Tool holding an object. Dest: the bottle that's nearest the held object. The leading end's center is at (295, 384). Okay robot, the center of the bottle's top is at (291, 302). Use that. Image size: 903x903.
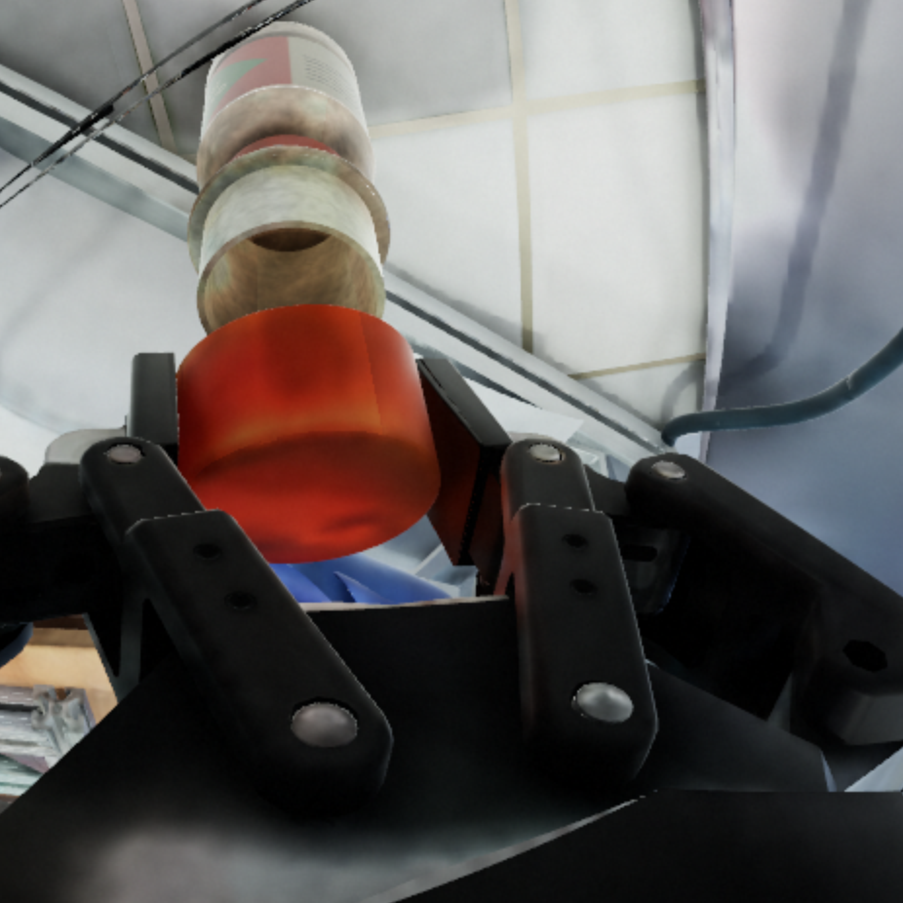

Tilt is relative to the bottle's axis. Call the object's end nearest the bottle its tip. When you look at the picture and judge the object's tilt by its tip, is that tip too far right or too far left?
The tip is too far left.
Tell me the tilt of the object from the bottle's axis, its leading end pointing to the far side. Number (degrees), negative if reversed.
-13
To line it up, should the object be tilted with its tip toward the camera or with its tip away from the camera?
Tilt it 13° with its tip away from the camera.
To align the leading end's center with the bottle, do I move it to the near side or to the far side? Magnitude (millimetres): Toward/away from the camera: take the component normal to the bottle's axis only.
2 mm to the far side
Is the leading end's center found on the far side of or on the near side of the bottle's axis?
near side
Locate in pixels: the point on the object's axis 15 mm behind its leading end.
(304, 456)
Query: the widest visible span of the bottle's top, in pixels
190
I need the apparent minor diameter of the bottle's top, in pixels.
155
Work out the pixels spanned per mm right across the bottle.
5.0
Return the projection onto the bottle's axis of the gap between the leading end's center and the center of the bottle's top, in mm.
27
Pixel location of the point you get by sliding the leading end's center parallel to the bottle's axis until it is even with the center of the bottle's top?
(292, 295)
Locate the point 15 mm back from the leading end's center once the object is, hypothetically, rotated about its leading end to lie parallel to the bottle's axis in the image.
(296, 444)
